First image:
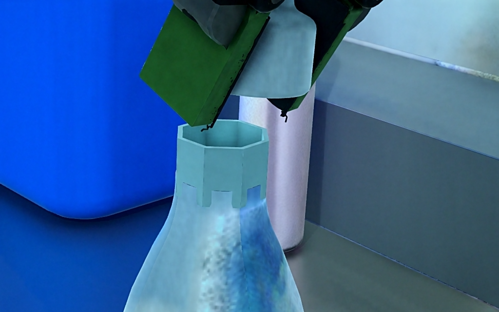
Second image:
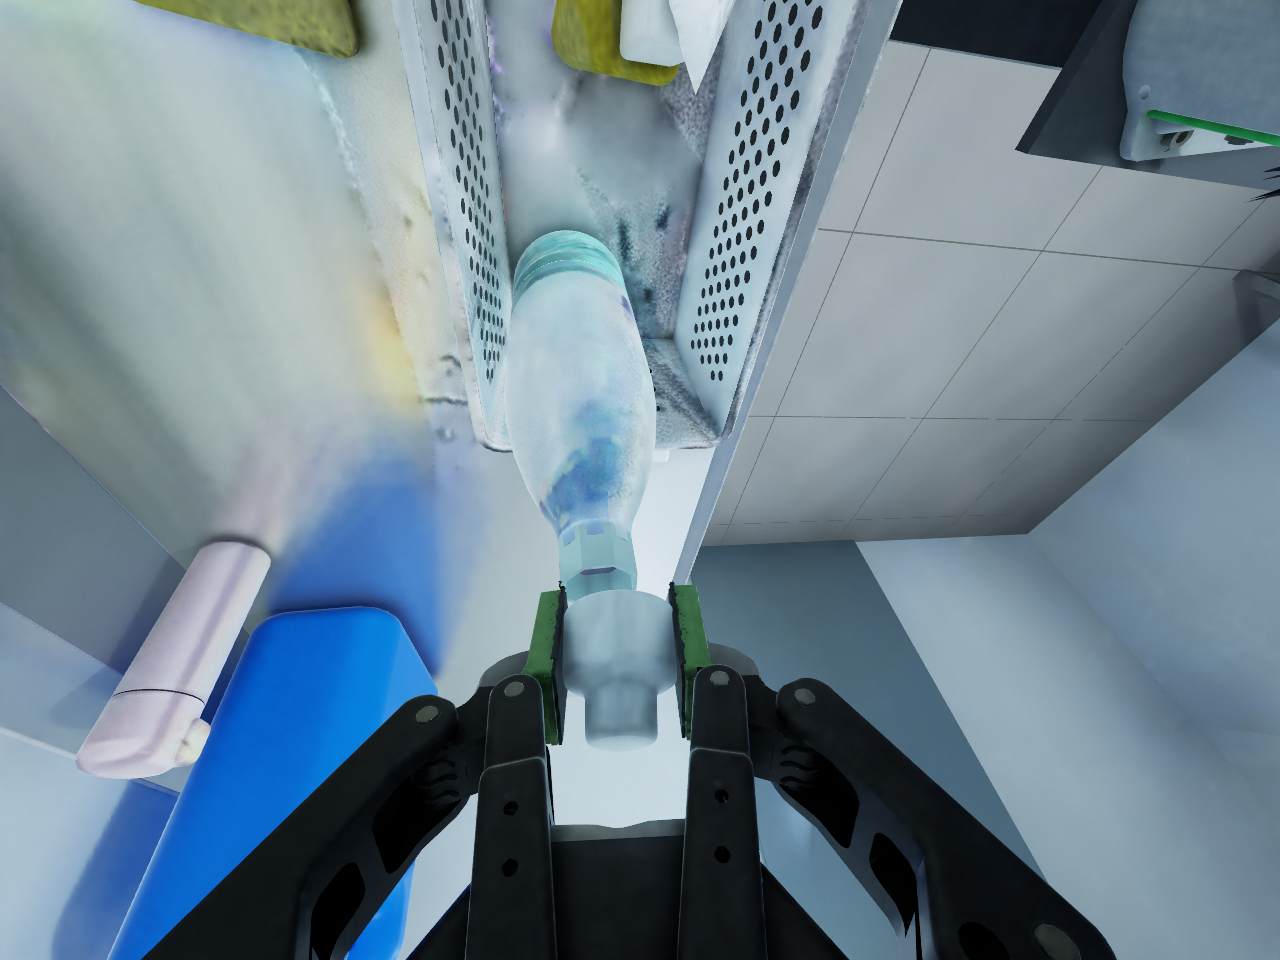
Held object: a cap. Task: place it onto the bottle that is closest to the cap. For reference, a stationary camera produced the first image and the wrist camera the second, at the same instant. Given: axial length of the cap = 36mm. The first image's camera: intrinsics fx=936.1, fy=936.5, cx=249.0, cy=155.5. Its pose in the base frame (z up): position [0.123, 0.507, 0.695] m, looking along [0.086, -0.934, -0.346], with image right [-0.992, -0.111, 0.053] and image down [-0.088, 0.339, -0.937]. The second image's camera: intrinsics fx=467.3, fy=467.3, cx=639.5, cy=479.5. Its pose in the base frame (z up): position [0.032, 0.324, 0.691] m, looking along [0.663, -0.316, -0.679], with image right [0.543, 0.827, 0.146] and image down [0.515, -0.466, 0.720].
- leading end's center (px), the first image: [248, 86]
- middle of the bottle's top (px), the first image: [223, 133]
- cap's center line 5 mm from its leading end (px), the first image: [250, 68]
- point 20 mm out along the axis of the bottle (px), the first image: [226, 68]
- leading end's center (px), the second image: [619, 615]
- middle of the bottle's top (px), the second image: [599, 587]
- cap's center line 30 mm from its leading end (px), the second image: [621, 719]
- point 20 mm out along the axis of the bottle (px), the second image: [604, 640]
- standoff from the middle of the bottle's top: 18.8 mm
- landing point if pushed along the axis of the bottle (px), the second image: [613, 564]
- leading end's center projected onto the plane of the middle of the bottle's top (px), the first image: [245, 148]
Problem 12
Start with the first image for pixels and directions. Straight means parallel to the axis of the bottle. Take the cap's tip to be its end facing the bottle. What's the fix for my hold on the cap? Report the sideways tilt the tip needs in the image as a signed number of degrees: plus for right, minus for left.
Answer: 3°
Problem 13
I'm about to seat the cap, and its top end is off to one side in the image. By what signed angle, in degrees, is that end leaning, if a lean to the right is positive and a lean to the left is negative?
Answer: 3°
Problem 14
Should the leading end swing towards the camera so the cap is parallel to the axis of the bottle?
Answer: no
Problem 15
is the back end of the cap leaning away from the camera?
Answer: yes
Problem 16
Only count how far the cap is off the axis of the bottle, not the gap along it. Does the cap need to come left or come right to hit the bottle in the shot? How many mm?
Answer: Left, 6.7 mm
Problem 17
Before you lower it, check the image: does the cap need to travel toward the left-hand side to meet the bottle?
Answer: Yes
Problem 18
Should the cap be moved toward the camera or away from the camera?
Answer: away from the camera
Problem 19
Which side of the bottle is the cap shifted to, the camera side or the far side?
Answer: The camera side, 12.8 mm.
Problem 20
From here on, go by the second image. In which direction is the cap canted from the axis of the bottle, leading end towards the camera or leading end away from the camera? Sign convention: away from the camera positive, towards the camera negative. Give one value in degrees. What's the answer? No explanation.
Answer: -1
